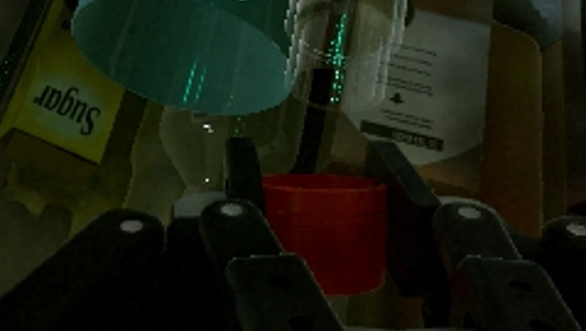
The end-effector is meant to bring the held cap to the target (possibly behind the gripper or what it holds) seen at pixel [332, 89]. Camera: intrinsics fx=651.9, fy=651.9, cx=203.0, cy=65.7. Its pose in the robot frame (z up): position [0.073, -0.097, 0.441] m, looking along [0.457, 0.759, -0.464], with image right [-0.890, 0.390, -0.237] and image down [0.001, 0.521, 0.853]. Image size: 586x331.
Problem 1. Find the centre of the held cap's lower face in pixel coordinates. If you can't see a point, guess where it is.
(317, 181)
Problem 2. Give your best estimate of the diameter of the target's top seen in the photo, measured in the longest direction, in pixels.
102
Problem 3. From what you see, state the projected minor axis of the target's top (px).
47
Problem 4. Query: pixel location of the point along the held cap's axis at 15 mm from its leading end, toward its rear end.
(316, 245)
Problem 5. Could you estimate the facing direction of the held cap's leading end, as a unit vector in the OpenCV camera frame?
[0.02, -1.00, 0.05]
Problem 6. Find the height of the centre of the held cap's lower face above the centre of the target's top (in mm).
27
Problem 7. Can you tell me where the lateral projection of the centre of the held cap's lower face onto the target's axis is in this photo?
(316, 185)
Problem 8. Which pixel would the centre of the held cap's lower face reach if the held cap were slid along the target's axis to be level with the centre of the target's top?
(333, 84)
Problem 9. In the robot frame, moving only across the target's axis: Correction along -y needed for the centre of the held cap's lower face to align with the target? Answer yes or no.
no
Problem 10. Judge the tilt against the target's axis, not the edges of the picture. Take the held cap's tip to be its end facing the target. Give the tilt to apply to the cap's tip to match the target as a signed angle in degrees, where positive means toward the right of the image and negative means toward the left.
+8.9°
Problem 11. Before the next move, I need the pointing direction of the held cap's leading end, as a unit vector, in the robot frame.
[0.01, -0.47, -0.88]
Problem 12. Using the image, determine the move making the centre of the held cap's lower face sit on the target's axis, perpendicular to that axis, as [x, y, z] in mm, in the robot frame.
[0.9, 2.8, 0.0]
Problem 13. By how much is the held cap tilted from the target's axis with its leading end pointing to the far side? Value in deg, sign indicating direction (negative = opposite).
-27.0
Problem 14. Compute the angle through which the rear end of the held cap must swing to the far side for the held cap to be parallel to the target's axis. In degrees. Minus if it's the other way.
-27.0
